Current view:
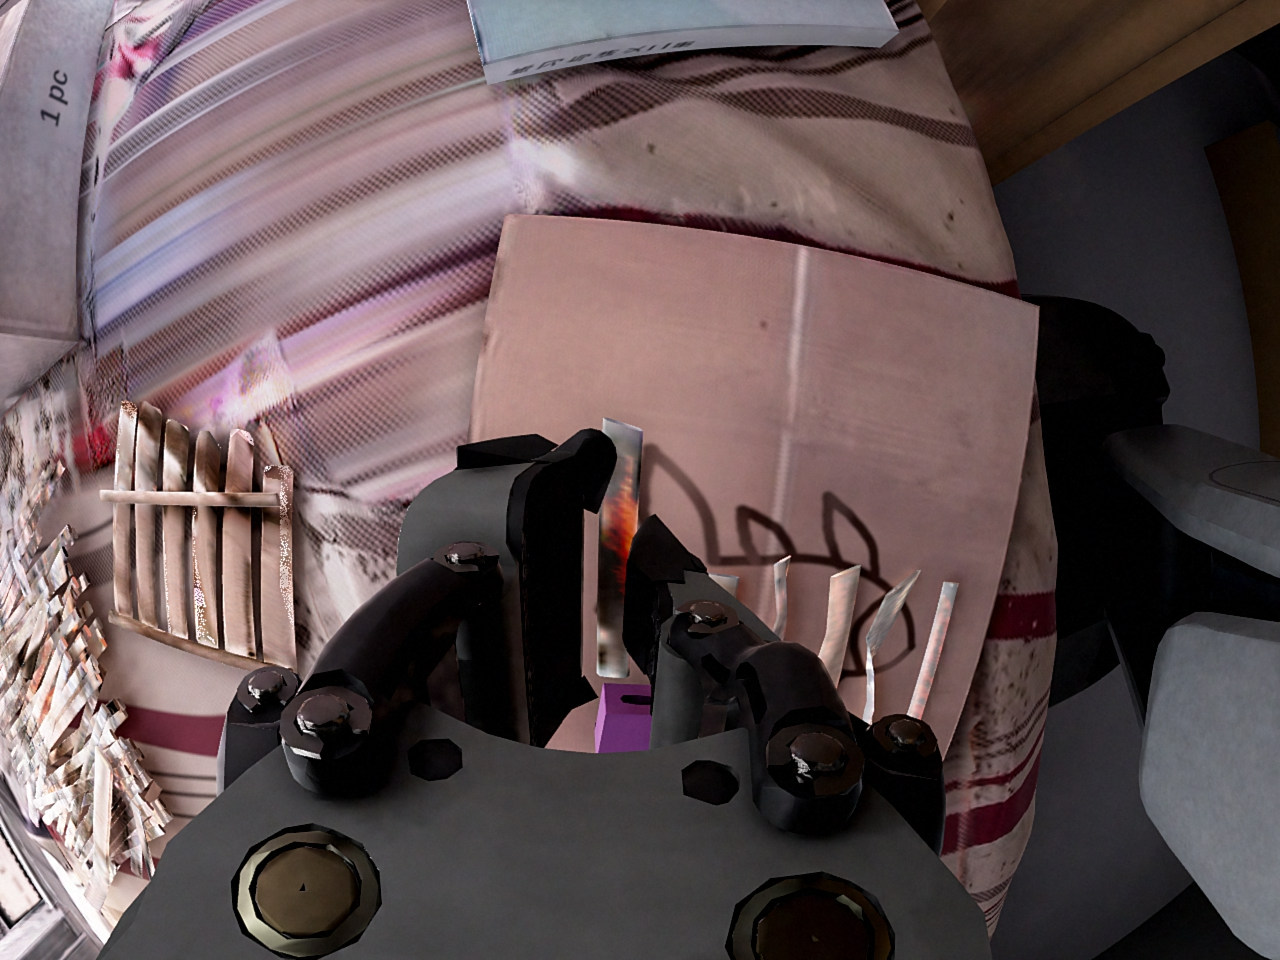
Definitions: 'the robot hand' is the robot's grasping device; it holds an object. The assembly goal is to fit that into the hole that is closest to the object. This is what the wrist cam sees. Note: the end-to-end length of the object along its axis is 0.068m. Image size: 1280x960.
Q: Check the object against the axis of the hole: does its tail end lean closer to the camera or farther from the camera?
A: farther

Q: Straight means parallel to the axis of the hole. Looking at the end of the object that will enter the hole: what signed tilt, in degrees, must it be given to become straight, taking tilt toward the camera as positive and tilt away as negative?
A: -5°

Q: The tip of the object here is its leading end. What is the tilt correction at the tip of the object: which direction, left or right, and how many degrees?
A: Left, 6°

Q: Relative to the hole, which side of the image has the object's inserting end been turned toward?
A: Right

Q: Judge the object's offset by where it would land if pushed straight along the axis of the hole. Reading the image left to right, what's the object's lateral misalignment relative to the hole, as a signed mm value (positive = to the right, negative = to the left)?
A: -7.9 mm

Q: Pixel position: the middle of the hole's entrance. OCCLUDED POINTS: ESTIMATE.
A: (638, 699)

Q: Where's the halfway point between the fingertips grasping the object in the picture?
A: (617, 548)

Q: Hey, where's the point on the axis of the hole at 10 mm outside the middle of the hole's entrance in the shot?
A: (644, 675)

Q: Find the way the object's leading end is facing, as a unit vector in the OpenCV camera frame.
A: [-0.06, 0.94, 0.34]

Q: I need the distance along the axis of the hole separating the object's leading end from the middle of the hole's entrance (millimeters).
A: 8.6

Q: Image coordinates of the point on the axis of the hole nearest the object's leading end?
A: (643, 679)

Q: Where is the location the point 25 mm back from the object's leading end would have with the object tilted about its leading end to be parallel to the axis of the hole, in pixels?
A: (626, 603)
